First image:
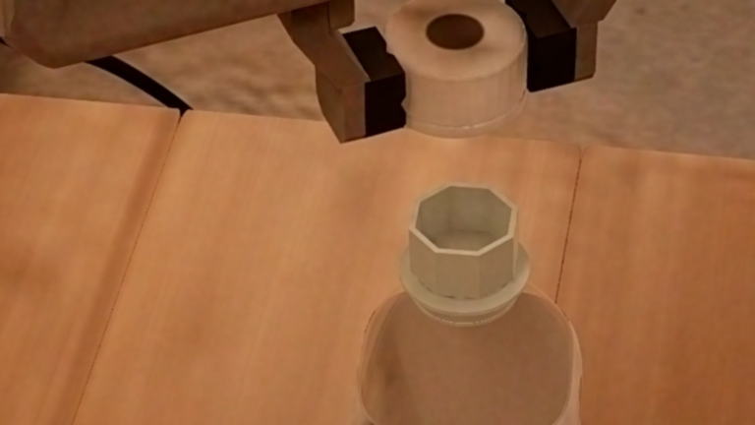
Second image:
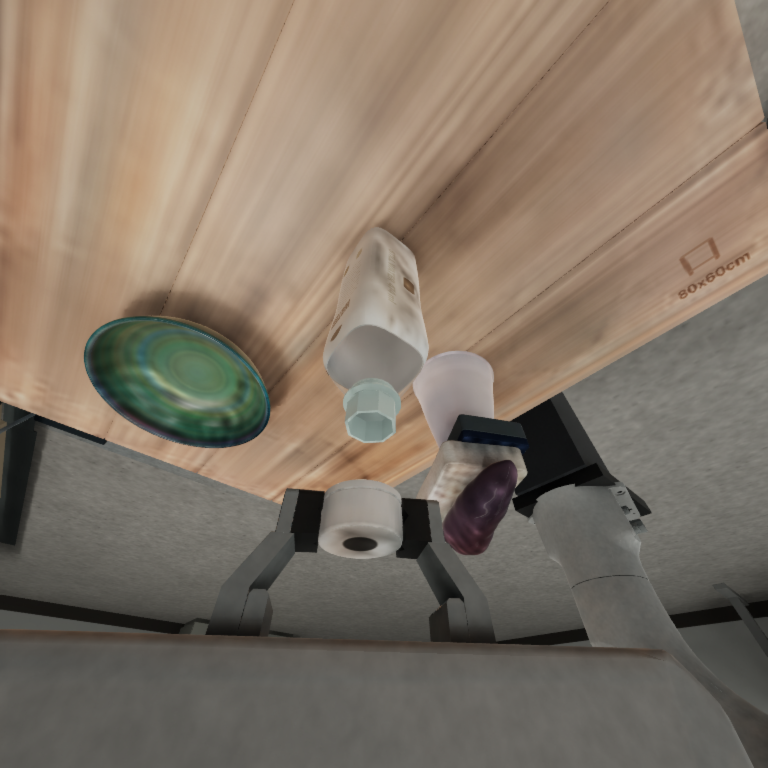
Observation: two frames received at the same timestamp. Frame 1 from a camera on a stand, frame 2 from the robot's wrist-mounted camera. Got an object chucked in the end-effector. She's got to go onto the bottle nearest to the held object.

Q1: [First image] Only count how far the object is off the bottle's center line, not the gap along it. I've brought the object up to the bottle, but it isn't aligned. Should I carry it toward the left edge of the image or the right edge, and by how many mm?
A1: The right edge, 1.4 mm
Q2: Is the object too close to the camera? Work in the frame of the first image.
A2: Yes.
